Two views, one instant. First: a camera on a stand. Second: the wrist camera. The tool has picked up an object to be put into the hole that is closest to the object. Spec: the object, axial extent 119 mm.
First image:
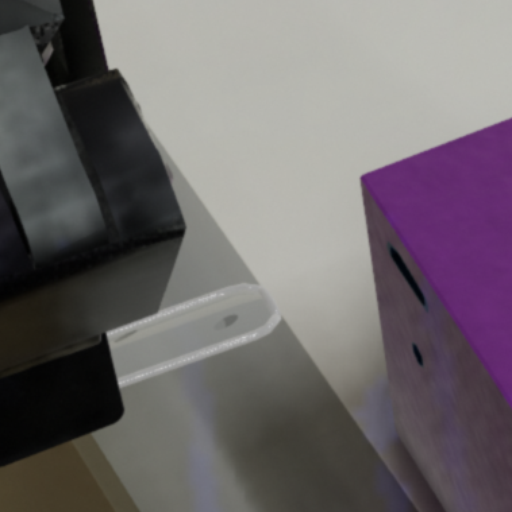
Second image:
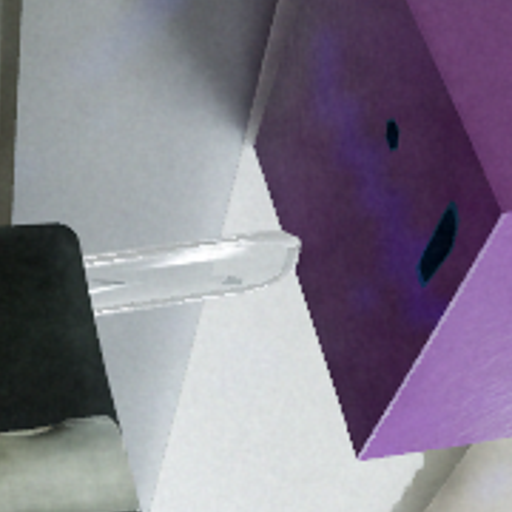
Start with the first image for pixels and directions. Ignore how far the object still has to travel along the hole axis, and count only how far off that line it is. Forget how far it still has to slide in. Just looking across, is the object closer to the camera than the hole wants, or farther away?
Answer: farther away
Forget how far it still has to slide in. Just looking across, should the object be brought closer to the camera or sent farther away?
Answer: closer
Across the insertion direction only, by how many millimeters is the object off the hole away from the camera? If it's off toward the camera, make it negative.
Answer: +0.9 mm
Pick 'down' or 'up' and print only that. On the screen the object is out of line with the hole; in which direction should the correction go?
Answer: down
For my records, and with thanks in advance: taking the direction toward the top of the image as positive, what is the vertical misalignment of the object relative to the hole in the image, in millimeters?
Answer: +3.5 mm
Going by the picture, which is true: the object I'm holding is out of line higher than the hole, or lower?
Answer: higher
